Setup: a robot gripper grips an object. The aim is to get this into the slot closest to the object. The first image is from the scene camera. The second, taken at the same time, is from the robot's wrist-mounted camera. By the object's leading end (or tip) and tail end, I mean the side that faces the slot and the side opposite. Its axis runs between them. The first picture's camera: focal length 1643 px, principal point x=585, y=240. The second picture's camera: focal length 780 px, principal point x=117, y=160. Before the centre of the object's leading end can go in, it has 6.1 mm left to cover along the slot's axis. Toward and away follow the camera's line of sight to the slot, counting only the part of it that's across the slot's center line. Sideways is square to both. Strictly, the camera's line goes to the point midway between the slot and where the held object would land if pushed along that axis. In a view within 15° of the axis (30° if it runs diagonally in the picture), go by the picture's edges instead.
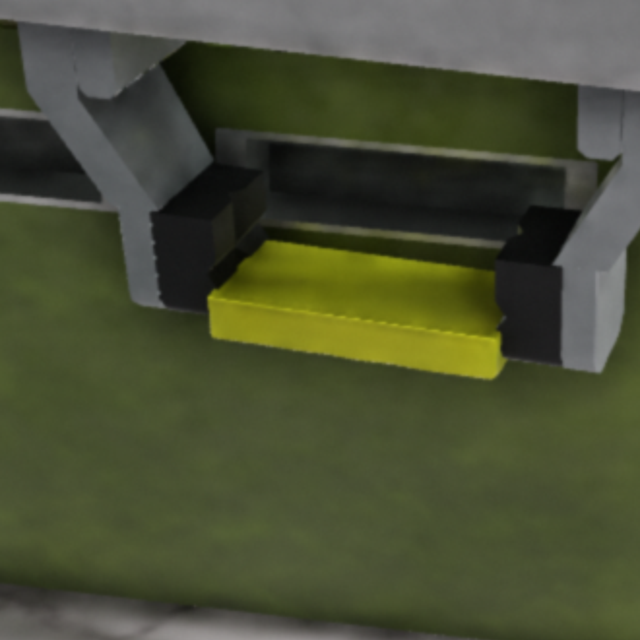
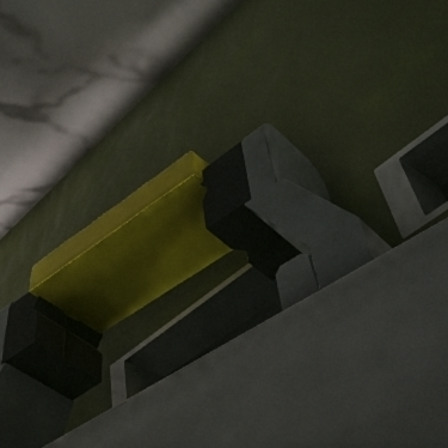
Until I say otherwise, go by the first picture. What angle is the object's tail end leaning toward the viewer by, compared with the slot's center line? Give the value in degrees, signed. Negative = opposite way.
-7
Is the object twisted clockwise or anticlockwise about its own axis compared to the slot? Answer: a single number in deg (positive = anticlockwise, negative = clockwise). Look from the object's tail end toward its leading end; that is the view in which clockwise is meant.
+1
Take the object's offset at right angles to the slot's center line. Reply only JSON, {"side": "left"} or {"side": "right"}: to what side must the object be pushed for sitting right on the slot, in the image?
{"side": "left"}
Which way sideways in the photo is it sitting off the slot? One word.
right
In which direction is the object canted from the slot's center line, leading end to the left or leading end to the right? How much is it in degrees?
Right, 4°
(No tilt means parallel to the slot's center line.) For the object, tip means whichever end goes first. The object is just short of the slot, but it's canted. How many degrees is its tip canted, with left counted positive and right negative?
-4°
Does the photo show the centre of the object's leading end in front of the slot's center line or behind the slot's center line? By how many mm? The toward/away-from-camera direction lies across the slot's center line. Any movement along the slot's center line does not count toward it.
Behind, 10 mm
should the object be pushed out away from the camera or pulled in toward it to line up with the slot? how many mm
pulled in toward the camera, 10 mm
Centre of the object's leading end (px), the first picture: x=396, y=277
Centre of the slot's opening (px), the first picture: x=403, y=192
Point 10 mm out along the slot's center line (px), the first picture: x=388, y=216
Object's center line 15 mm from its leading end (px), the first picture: x=360, y=324
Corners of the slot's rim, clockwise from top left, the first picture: x=245, y=138, x=566, y=167, x=562, y=247, x=247, y=217
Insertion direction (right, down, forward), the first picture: [0.12, -0.37, 0.92]
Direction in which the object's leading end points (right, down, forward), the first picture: [0.25, -0.43, 0.87]
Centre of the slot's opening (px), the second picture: x=206, y=331
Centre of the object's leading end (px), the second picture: x=174, y=273
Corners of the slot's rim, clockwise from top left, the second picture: x=123, y=360, x=294, y=235, x=311, y=293, x=128, y=417
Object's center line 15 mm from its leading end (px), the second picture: x=121, y=235
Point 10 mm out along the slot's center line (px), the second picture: x=167, y=313
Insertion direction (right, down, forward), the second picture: [0.78, 0.42, 0.46]
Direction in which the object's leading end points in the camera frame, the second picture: [0.70, 0.54, 0.46]
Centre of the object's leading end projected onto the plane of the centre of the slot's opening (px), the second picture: x=197, y=284
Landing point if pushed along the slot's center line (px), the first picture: x=405, y=261
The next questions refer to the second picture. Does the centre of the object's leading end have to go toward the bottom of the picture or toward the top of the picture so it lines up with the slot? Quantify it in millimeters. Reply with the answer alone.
Down, 8 mm
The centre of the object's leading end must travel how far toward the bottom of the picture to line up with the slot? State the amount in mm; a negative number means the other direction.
+8
